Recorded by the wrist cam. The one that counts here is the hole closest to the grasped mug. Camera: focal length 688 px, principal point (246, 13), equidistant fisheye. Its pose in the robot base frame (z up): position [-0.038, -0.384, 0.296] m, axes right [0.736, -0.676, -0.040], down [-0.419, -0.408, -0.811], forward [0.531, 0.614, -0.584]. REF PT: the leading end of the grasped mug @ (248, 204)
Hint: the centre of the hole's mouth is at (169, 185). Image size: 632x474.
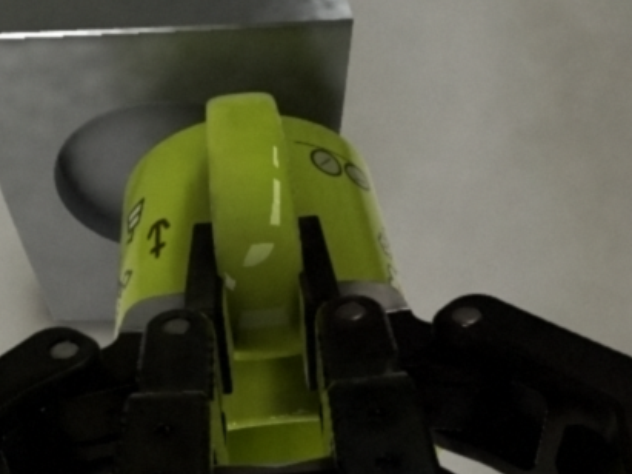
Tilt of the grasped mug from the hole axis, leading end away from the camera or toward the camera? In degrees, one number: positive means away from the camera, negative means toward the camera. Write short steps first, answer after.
Leading end at (248, 204)
50 mm back along its center line: (262, 333)
If it were straight, that would be at (261, 335)
The difference has a component of 2.0 px toward the camera
At about 1.57 px/mm, that's 2.0 / 1.57 = 1.3 mm
Its rear end leans asin(1.3 / 50) = 1° that way, so its leading end points away from the camera
So: 1
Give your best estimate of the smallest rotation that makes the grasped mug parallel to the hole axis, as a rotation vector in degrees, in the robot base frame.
[1, -1, 0]
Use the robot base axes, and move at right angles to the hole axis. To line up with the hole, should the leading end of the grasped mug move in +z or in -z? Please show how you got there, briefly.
Move right ≈ -27.3 mm, along [0.78, -0.62, -0.05]
Move away from the camera ≈ 11.0 mm, along [-0.04, 0.03, -1.00]
z: -27.3 × -0.05 + 11.0 × -1.0 = -9.6 mm
So: -z
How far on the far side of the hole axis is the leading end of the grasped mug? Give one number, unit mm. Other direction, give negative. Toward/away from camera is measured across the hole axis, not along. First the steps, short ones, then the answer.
Leading end at (248, 204), hole at (169, 185)
Gap along the axis ≈ 18.8 mm
Pushed straight in, it lands at (244, 163)
Its miss has a component of 20.0 px toward the camera
Scale that way ≈ 1.82 px/mm
Offset = 20.0 / 1.82 = 11.0 mm
So: -11.0
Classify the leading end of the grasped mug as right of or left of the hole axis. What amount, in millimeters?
Right, 27.3 mm
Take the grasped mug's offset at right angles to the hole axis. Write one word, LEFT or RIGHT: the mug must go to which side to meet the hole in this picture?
LEFT
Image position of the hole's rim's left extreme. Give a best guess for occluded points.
(55, 187)
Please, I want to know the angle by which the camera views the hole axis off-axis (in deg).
50°
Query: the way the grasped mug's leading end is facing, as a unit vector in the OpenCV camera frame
[-0.08, -0.56, 0.83]
